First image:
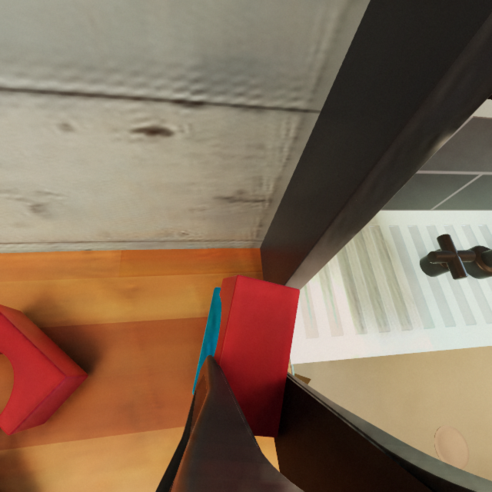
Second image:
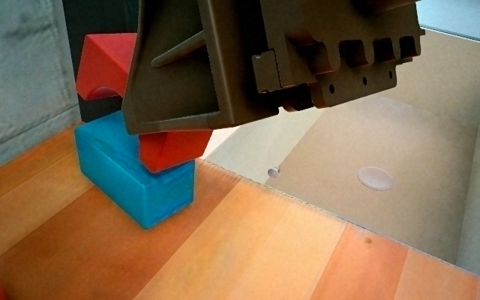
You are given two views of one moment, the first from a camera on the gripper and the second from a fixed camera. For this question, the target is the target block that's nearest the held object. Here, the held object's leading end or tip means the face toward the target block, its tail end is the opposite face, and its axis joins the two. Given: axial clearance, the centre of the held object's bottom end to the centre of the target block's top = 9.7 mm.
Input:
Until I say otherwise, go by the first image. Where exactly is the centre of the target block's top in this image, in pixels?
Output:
(231, 340)
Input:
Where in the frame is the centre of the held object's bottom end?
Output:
(238, 342)
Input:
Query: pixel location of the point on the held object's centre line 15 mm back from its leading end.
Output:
(246, 348)
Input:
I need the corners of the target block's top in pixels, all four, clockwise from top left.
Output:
(214, 285), (264, 295), (250, 405), (191, 395)
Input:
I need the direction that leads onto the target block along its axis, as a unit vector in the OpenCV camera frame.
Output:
[-0.14, 0.42, 0.90]
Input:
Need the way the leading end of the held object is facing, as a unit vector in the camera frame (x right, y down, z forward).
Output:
[-0.30, 0.16, 0.94]
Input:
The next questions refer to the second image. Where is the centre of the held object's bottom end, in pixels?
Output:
(138, 123)
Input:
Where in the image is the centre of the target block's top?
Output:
(132, 141)
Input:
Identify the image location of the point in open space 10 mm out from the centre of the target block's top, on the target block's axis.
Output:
(131, 123)
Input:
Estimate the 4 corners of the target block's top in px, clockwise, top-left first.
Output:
(71, 126), (124, 107), (196, 156), (143, 185)
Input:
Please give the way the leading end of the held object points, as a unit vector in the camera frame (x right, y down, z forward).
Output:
[-0.38, 0.74, 0.55]
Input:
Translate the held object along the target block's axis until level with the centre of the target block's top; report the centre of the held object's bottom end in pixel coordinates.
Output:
(139, 140)
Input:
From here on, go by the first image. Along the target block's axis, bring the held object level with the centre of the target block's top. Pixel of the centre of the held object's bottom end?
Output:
(235, 344)
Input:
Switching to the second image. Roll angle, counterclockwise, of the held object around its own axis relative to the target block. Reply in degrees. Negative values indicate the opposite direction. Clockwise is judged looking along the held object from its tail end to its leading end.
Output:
0
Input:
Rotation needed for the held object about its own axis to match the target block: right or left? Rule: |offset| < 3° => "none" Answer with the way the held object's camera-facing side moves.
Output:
none
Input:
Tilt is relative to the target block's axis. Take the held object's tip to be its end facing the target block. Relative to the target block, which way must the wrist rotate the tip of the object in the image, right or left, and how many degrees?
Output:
Right, 17 degrees
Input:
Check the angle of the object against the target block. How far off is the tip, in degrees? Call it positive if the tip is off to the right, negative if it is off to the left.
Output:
-17°
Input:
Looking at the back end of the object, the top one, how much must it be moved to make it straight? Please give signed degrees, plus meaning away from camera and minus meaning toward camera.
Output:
+5°
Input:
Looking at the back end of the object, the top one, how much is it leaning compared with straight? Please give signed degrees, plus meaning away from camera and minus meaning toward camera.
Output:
-5°
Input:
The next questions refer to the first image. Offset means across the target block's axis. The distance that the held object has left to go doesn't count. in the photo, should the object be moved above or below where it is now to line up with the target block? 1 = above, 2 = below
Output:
1
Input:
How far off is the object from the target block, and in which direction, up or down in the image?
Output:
2 mm down
